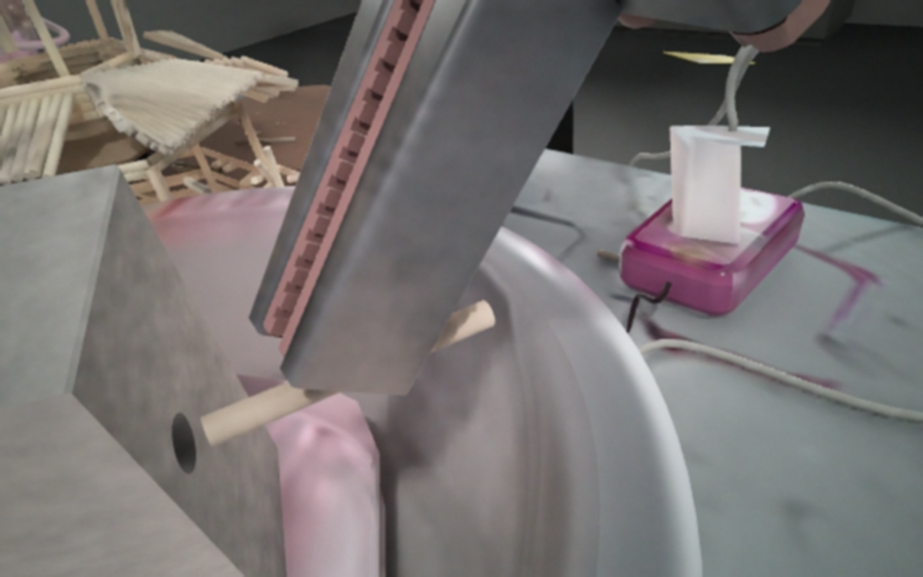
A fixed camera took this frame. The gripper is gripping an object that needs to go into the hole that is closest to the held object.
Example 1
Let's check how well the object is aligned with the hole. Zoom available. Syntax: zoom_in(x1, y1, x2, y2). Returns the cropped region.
zoom_in(20, 217, 380, 577)
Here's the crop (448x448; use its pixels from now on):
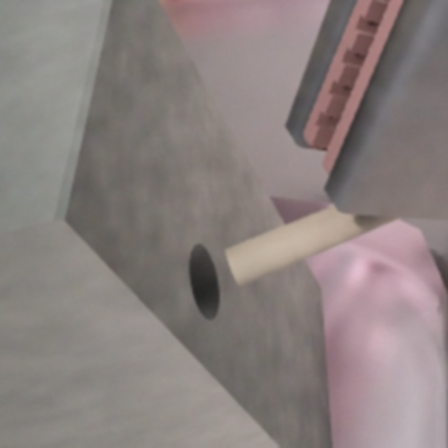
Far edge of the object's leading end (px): (235, 268)
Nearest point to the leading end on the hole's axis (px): (262, 266)
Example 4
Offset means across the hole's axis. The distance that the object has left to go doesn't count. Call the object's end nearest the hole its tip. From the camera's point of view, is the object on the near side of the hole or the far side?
The near side.
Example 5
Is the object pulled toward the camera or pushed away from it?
pulled
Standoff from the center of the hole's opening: 8 mm
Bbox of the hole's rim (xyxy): [189, 244, 219, 320]
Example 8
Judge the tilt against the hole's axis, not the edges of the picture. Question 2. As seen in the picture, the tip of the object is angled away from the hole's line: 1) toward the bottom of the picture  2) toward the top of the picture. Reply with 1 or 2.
1
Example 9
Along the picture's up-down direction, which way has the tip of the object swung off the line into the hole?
Downward
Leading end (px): (232, 268)
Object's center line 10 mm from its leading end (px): (316, 233)
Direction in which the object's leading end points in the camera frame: [-0.87, 0.35, -0.35]
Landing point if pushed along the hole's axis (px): (166, 285)
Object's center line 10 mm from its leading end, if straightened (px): (319, 246)
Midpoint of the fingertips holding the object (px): (394, 154)
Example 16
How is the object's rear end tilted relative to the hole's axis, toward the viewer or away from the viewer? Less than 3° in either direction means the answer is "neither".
Away
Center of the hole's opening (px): (204, 281)
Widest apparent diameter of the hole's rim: 77 px
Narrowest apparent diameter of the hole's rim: 27 px
